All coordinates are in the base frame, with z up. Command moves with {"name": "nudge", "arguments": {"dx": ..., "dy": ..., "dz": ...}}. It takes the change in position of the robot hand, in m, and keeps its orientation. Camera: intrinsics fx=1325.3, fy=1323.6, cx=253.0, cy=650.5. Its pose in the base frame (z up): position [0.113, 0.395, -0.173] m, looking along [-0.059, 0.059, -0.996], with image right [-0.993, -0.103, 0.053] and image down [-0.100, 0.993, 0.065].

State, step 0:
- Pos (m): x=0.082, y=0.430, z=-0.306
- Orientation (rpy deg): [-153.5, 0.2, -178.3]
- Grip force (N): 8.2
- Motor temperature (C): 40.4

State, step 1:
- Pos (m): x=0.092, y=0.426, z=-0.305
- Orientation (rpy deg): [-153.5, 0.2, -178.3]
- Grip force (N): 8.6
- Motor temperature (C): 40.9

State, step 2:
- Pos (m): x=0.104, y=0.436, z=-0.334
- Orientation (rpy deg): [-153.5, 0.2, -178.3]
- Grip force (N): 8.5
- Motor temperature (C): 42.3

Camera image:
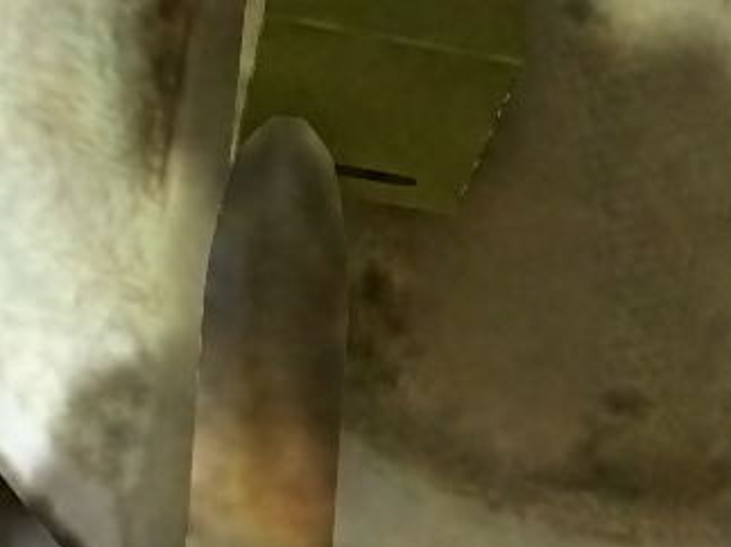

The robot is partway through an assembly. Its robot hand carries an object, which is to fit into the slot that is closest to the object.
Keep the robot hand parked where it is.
{"name": "nudge", "arguments": {"dx": 0.000, "dy": 0.000, "dz": 0.000}}
